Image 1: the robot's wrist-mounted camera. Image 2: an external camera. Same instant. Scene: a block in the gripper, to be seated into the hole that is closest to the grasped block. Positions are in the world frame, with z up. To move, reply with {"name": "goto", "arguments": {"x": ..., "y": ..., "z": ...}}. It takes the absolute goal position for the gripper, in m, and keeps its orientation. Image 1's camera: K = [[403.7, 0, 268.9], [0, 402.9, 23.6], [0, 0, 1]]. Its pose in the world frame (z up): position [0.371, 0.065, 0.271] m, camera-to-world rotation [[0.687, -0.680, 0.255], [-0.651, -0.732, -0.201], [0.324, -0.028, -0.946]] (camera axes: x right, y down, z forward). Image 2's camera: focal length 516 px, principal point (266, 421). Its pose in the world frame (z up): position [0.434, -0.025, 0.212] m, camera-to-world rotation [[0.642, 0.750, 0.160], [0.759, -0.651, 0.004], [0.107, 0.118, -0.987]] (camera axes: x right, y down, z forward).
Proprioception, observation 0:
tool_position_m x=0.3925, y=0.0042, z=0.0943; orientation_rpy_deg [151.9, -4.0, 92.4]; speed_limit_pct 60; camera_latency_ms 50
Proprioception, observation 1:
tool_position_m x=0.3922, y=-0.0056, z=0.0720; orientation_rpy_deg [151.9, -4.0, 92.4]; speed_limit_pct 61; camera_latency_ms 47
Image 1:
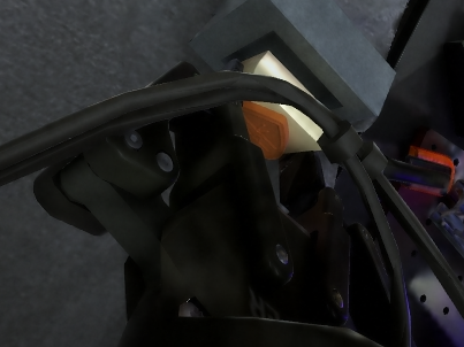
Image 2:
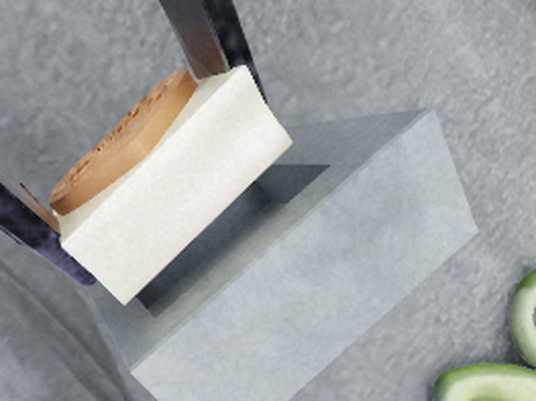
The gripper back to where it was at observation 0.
{"name": "goto", "arguments": {"x": 0.3925, "y": 0.0042, "z": 0.0943}}

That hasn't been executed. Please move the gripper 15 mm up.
{"name": "goto", "arguments": {"x": 0.3922, "y": -0.0056, "z": 0.0870}}
